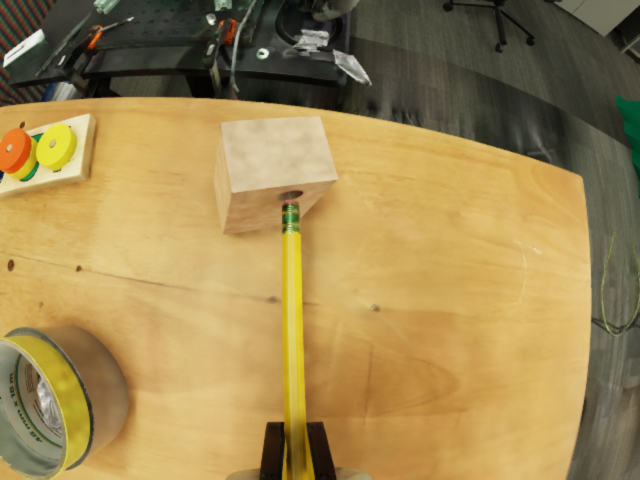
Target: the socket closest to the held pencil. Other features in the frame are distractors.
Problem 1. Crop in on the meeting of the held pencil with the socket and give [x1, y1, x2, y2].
[240, 160, 340, 260]
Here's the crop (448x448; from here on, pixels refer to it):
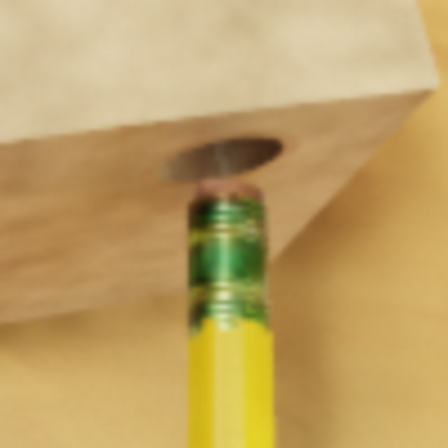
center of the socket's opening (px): x=221, y=160
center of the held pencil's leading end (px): x=228, y=180
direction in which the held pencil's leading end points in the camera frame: [-0.04, -0.92, 0.39]
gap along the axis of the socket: 1 mm
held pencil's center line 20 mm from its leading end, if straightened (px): x=271, y=355
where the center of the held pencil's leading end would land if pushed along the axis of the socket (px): x=225, y=170
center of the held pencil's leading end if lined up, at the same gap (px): x=223, y=170

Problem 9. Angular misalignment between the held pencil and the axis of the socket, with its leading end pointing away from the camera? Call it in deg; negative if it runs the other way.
14

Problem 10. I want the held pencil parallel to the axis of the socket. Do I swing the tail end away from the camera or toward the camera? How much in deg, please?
14° away

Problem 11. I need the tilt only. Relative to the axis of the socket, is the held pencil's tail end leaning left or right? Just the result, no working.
left

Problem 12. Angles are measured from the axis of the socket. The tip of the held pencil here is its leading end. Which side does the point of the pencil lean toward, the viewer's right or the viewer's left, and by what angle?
The viewer's right, 12°

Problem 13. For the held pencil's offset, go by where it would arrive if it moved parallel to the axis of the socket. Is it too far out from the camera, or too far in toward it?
Too far out from the camera, 4 mm.
